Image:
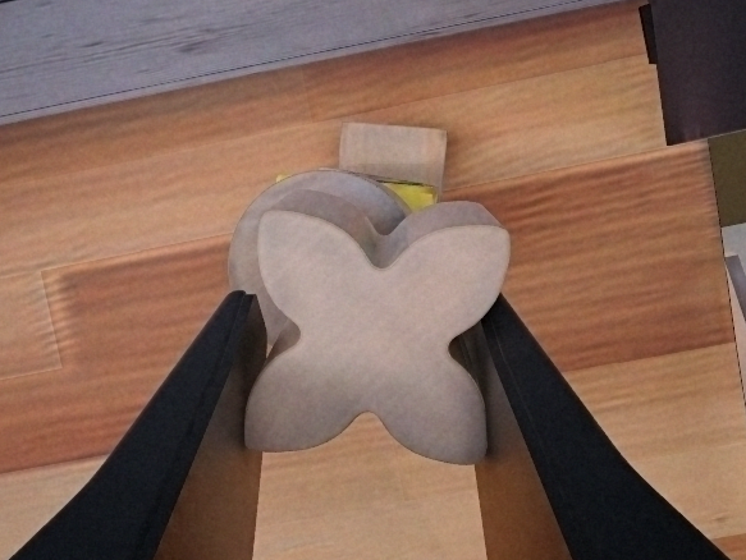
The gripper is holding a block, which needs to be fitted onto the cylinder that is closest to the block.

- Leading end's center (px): (378, 292)
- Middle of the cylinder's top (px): (323, 267)
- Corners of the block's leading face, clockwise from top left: (283, 187), (487, 202), (469, 394), (273, 380)
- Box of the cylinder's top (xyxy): [226, 169, 421, 364]
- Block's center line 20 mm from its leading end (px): (375, 331)
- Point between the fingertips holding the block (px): (355, 307)
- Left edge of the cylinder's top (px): (226, 267)
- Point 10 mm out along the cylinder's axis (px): (314, 273)
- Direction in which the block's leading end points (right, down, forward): [-0.01, -0.17, 0.99]
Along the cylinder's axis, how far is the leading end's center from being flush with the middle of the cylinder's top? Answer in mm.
Can't tell exactly when looking along the axis: probably 16 to 30 mm. A side view would settle it.
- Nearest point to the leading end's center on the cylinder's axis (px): (303, 280)
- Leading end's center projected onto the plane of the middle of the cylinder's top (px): (387, 278)
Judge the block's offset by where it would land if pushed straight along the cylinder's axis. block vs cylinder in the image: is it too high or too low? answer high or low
low
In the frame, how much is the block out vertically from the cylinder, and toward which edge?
1.5 mm, toward the bottom edge
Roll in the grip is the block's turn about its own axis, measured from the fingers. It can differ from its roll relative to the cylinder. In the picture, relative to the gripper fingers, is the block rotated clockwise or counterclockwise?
It's rotated clockwise.
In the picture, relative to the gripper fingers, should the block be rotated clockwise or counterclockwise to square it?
It should be rotated counterclockwise.
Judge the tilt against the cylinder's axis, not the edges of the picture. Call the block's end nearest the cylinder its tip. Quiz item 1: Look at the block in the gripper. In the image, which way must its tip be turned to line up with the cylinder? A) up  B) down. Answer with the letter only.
B
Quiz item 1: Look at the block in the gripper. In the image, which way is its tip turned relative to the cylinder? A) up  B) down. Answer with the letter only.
A
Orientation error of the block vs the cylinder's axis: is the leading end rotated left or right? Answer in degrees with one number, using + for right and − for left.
-3
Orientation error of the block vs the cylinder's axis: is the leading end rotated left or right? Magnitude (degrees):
Left, 3°
